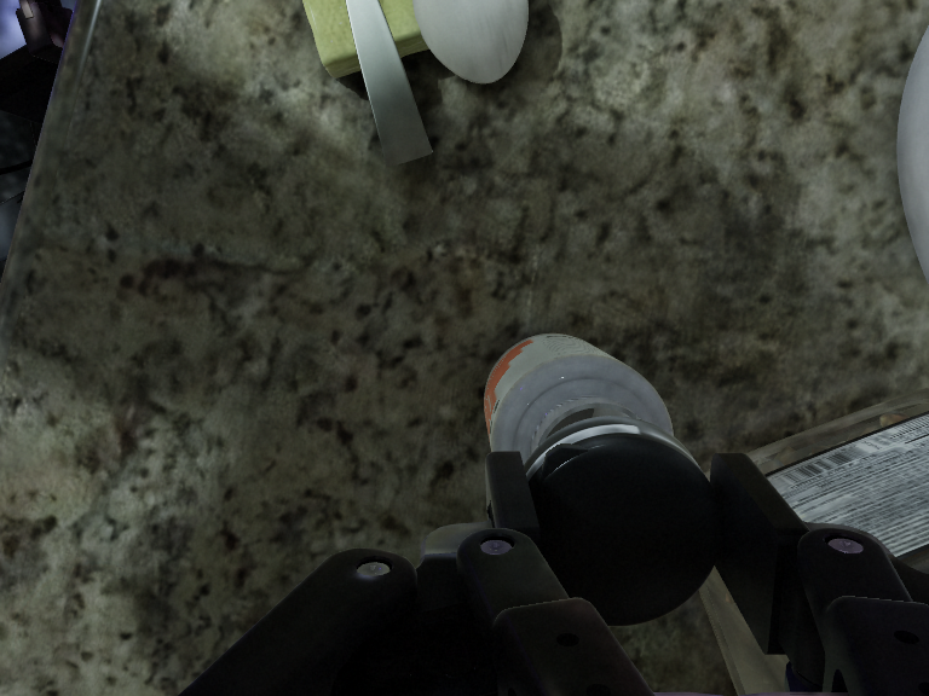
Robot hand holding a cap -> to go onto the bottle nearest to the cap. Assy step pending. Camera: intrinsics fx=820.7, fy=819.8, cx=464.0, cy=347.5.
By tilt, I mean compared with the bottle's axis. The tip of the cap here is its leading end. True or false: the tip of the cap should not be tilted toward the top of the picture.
True
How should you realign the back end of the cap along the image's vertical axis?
Tilt it up
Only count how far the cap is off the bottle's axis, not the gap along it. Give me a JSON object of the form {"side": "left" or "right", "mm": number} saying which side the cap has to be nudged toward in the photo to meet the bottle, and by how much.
{"side": "right", "mm": 3.0}
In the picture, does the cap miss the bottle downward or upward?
It misses downward in the picture.
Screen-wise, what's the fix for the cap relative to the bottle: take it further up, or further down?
Take it further up on the screen.
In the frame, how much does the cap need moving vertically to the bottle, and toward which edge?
0.7 mm, toward the top edge
